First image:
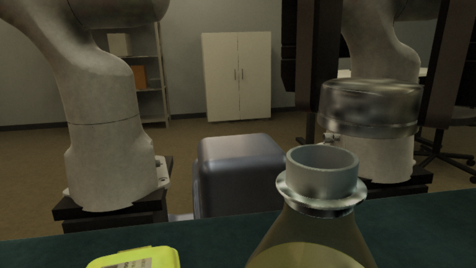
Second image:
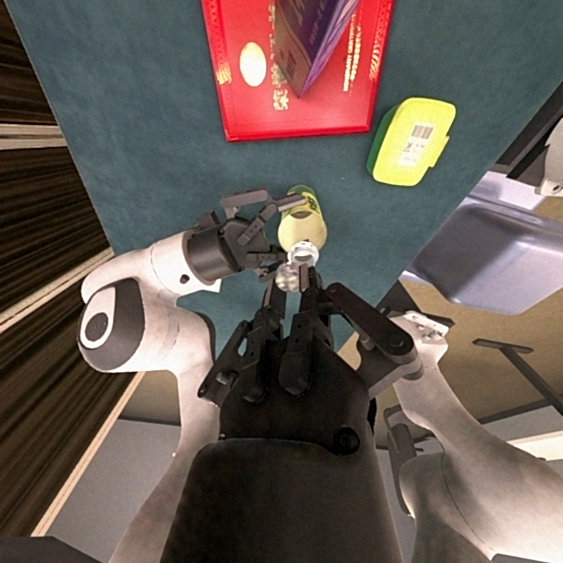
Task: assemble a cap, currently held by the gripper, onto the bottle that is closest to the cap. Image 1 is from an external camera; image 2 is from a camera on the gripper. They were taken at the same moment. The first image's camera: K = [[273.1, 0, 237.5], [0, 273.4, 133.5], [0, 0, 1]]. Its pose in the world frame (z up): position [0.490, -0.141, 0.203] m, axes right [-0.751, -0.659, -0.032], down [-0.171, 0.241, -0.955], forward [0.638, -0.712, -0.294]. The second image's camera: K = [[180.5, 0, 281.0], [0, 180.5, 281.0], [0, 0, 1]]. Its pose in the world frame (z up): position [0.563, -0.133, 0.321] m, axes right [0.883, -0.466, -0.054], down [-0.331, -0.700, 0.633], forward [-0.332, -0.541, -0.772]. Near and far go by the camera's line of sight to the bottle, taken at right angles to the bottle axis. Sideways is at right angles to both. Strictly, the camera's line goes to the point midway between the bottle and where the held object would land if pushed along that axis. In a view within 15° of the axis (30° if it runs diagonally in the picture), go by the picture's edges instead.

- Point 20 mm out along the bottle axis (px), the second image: (304, 273)
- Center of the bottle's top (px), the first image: (321, 155)
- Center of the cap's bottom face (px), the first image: (364, 123)
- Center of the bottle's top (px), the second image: (303, 261)
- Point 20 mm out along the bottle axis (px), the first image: (325, 99)
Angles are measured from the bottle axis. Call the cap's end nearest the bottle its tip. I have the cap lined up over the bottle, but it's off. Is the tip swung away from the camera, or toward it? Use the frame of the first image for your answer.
Away from the camera.
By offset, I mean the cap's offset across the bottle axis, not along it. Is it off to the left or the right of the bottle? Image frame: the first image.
right
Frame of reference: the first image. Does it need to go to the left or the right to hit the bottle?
left
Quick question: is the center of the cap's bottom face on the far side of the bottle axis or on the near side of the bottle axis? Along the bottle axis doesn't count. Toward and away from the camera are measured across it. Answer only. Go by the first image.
Near side
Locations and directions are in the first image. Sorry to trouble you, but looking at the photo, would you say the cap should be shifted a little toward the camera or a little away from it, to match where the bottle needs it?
away
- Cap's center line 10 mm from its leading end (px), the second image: (290, 280)
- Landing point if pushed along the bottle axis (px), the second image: (291, 265)
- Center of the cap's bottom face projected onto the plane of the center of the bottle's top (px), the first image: (360, 165)
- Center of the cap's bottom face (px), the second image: (290, 273)
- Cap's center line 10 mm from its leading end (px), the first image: (368, 91)
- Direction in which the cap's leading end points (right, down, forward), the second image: [0.09, -0.62, 0.78]
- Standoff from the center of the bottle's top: 14.0 mm
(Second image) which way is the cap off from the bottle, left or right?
left
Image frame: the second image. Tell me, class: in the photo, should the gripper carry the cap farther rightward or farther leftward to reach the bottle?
It should carry it farther rightward.
